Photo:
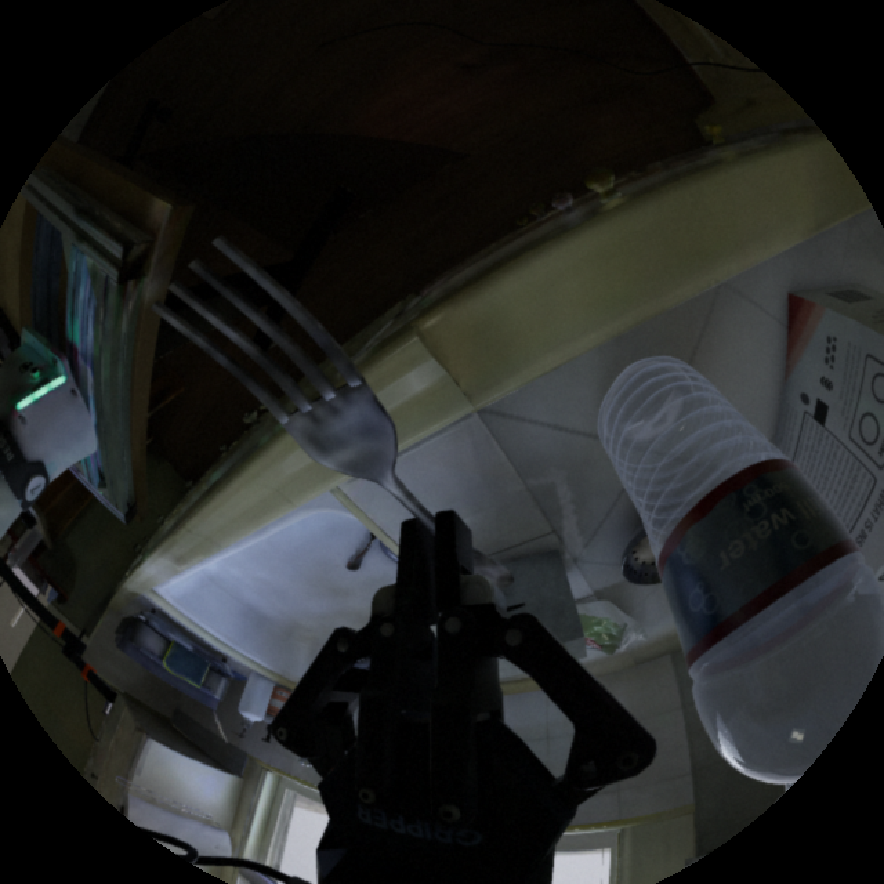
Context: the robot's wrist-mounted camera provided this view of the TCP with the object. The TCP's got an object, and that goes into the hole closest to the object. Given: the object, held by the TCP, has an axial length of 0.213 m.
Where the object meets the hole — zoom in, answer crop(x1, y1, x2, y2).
crop(430, 510, 580, 660)
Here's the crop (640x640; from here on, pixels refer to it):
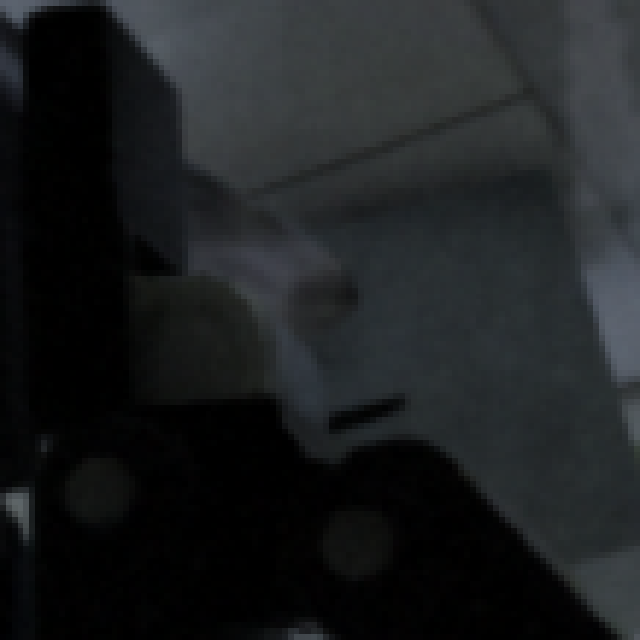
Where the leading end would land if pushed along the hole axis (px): (355, 419)
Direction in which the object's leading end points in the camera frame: [0.42, 0.61, 0.67]

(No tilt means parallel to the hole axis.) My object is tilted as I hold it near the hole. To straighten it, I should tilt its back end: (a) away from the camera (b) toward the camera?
a

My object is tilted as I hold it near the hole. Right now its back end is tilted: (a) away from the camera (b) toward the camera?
b

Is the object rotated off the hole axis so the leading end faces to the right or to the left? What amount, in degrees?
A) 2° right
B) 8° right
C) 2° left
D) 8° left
B

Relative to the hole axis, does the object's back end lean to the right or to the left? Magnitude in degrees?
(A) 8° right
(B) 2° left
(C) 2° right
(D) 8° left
D

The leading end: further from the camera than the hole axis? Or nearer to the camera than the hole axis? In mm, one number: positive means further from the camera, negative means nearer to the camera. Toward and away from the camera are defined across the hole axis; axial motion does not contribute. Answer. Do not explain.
-1.6
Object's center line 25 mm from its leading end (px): (261, 286)

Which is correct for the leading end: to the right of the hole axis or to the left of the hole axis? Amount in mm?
4.4 mm right
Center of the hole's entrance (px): (327, 424)

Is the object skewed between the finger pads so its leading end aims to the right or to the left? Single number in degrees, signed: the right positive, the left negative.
0
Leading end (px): (313, 334)
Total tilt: 15°
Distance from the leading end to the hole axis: 4.7 mm
